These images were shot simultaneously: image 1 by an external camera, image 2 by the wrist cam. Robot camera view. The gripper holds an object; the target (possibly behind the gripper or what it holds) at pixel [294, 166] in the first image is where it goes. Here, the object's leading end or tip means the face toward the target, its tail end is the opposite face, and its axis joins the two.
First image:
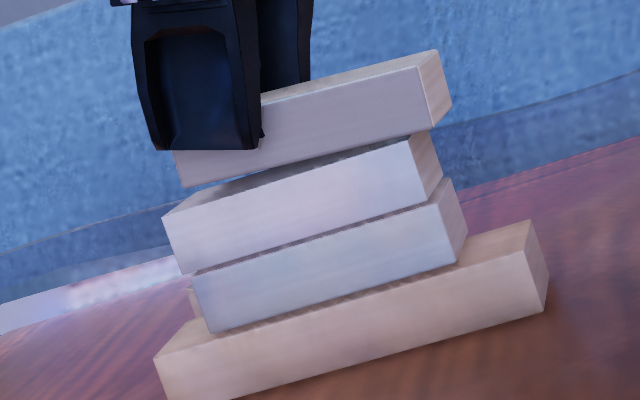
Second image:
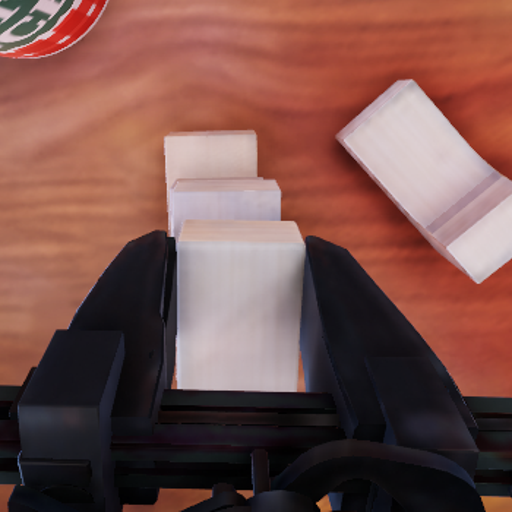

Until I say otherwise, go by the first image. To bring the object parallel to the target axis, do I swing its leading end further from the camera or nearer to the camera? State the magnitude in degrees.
Nearer, 1°
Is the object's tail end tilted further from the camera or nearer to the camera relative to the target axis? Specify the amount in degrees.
Nearer, 1°
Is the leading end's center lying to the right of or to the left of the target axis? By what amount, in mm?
Right, 7 mm
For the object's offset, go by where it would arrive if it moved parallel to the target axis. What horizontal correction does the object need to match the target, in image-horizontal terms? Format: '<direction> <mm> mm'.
left 7 mm
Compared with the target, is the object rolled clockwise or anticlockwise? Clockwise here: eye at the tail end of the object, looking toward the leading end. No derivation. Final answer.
Clockwise
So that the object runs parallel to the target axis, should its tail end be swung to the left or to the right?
Left
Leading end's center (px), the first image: [319, 148]
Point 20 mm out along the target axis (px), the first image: [266, 86]
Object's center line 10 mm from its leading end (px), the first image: [308, 107]
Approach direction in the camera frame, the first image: [0.33, 0.93, 0.15]
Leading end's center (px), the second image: [237, 323]
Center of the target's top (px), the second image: [228, 297]
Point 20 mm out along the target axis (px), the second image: [227, 338]
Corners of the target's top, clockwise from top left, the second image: [170, 190], [282, 189], [281, 396], [177, 396]
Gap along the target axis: 2 mm
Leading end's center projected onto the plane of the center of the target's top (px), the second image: [237, 319]
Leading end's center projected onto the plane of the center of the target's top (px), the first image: [322, 156]
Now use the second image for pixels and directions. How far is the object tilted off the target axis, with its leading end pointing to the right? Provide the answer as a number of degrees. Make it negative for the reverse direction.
0
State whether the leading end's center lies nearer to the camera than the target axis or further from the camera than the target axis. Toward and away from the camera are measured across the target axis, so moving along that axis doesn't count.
Further
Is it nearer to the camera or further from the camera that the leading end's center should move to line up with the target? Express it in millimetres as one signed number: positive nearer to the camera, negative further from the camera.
7
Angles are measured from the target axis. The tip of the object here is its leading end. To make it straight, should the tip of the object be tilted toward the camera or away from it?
The tip should be tilted 4° away from the camera.
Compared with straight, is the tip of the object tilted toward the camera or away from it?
The tip is tilted 4° toward the camera.
